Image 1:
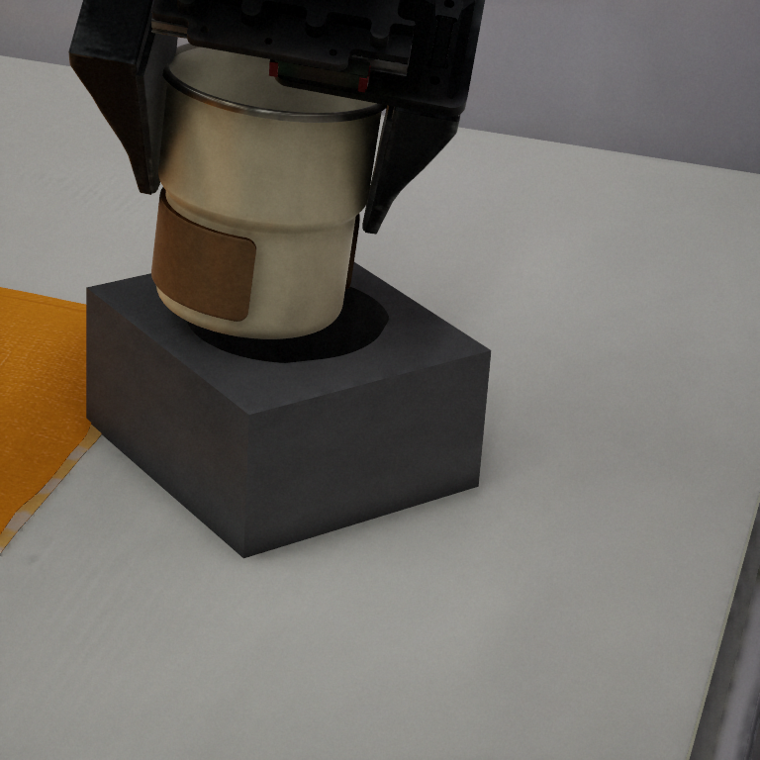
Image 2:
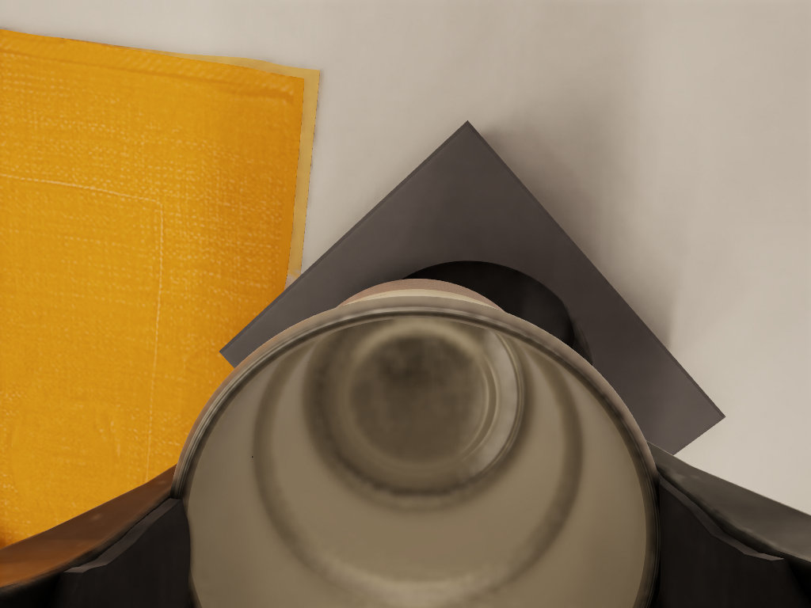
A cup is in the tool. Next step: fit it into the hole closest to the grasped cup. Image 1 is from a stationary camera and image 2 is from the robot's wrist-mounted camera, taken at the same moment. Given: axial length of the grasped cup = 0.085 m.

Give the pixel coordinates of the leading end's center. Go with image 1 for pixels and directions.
[248, 304]
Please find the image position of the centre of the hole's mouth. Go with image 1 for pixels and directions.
[288, 317]
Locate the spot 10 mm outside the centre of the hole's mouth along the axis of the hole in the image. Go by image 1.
[289, 291]
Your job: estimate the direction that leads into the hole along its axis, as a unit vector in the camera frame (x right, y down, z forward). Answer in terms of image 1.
[-0.06, 0.89, 0.45]
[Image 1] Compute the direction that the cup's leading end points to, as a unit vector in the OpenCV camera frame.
[-0.14, 0.89, 0.42]
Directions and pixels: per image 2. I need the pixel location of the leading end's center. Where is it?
[417, 396]
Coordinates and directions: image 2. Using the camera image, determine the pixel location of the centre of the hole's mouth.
[467, 384]
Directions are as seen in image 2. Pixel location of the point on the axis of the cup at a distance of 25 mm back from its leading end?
[417, 425]
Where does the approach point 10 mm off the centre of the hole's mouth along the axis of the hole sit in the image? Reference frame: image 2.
[467, 395]
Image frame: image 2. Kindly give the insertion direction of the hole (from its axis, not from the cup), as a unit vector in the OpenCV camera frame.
[0.10, -0.17, 0.98]
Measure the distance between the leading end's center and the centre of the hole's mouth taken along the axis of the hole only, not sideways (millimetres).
4.7
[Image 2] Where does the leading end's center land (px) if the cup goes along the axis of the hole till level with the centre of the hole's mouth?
[419, 391]
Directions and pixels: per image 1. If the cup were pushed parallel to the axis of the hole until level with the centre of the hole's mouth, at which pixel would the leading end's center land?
[247, 316]
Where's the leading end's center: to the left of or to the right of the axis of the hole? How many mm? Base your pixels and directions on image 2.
13.5 mm left
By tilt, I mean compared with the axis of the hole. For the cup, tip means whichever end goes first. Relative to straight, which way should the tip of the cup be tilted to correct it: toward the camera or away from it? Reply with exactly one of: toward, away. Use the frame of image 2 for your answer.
toward
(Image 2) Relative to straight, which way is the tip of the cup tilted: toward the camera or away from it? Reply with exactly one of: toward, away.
away
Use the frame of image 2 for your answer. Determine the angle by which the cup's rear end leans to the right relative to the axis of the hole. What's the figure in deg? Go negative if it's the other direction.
4
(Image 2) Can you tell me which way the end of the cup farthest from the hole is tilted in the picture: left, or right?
Right
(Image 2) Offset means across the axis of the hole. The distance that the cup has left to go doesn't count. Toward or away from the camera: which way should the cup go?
Toward the camera
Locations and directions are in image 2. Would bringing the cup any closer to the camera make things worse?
No
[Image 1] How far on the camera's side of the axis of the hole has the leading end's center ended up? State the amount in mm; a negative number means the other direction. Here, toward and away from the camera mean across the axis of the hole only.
0.6
